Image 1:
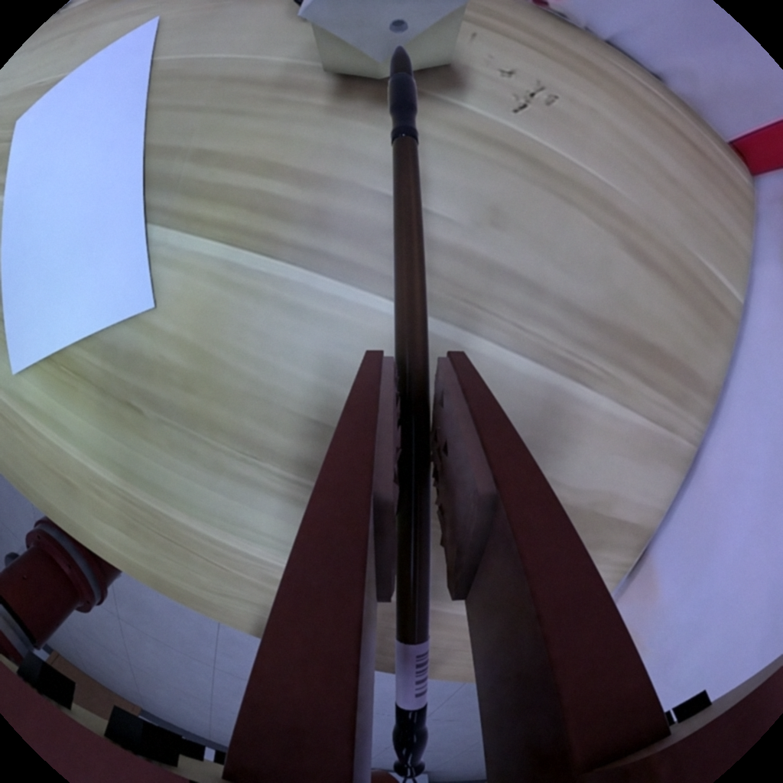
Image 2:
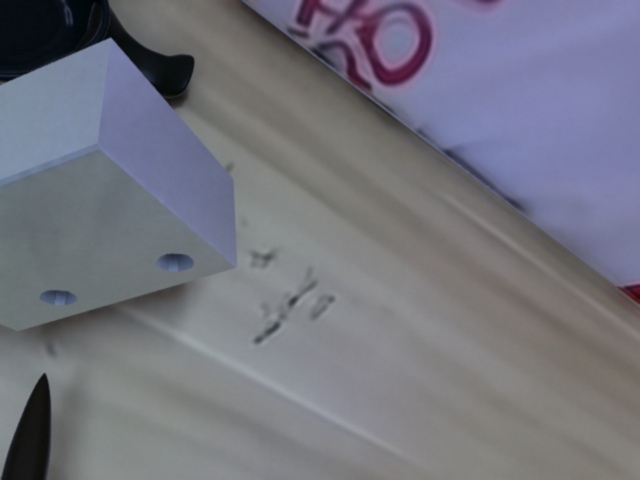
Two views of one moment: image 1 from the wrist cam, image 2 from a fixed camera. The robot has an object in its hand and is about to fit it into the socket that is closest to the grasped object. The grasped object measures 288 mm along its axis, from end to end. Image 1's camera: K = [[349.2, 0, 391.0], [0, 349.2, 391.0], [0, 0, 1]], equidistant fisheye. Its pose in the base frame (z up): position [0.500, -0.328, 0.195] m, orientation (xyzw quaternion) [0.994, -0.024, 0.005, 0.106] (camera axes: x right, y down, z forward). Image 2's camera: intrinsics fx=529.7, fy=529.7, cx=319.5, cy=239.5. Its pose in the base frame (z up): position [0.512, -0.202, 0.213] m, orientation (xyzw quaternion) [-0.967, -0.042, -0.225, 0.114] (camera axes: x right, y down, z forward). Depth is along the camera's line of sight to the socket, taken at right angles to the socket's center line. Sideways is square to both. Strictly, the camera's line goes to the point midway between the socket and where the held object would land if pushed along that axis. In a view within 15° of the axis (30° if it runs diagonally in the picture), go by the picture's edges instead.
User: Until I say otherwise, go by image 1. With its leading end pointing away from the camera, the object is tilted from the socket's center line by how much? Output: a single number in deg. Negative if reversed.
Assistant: 1.2
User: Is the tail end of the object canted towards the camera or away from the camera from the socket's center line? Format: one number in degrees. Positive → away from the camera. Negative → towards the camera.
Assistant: -1.2
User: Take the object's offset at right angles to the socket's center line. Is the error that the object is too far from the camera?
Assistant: Yes
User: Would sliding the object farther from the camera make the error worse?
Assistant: Yes
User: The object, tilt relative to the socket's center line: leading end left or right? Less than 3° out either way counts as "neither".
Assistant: neither
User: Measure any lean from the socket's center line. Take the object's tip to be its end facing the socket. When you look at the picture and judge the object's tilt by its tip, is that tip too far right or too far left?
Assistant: The tip is too far right.
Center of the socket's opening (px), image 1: [398, 26]
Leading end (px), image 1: [399, 45]
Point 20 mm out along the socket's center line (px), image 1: [401, 42]
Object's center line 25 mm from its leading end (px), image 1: [401, 70]
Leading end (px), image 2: [44, 373]
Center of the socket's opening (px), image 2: [58, 297]
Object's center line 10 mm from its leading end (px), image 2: [36, 417]
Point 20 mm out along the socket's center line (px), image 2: [46, 377]
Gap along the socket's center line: 18.2 mm
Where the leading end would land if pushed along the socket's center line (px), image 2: [55, 302]
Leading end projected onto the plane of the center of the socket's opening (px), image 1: [397, 31]
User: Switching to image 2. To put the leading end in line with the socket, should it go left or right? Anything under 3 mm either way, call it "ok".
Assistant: ok
